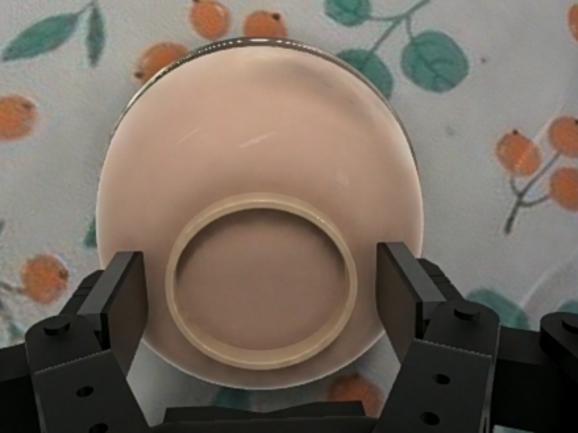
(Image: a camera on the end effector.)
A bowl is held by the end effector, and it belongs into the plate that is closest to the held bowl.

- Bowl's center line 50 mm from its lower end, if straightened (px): (259, 198)
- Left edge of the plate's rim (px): (105, 191)
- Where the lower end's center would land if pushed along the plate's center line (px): (258, 205)
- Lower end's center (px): (259, 203)
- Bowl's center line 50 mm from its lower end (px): (260, 272)
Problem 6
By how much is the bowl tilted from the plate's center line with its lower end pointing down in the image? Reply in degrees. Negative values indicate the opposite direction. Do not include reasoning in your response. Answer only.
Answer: -25
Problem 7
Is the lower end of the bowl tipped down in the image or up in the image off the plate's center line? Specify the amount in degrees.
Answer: Up, 25°
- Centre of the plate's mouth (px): (258, 191)
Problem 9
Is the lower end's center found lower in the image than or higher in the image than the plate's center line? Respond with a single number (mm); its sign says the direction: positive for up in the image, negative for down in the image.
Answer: -6.0
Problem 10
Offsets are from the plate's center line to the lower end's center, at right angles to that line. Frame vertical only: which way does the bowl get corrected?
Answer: Toward the top
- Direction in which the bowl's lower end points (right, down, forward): [0.00, -0.28, 0.96]
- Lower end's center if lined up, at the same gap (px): (258, 187)
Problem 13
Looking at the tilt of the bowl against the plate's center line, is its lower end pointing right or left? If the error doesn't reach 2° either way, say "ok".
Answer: ok
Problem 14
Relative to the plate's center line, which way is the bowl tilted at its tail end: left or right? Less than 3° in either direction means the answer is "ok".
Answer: ok
